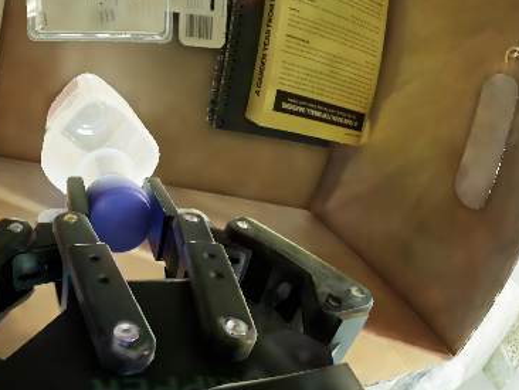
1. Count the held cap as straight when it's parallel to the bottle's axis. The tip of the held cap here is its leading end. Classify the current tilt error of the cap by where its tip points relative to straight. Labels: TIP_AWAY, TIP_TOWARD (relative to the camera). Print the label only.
TIP_AWAY
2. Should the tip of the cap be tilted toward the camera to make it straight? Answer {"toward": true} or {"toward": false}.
{"toward": true}
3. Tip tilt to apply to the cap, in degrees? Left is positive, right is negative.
-3.9°
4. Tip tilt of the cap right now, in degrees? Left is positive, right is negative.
+3.9°
